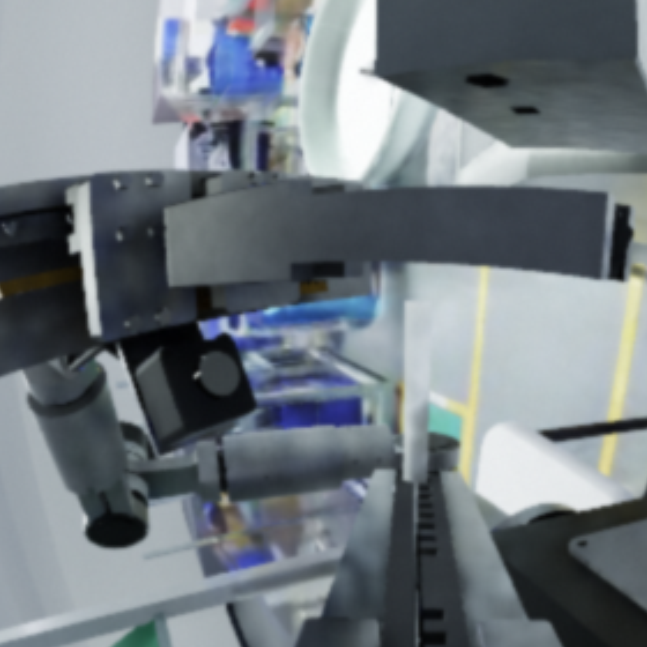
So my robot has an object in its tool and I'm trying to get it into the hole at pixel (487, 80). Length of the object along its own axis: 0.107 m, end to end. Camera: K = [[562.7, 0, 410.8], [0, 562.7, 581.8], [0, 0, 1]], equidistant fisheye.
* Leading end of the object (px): x=418, y=301
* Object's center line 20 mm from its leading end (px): x=416, y=428
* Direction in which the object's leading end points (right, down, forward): [0.01, -0.83, -0.56]
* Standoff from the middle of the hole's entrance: 3.48 cm
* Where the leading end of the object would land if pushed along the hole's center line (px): x=423, y=76
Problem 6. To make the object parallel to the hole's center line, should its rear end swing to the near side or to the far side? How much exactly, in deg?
2° to the near side
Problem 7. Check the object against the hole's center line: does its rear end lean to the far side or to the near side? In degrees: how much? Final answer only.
2° to the far side
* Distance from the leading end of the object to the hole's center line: 0.89 cm
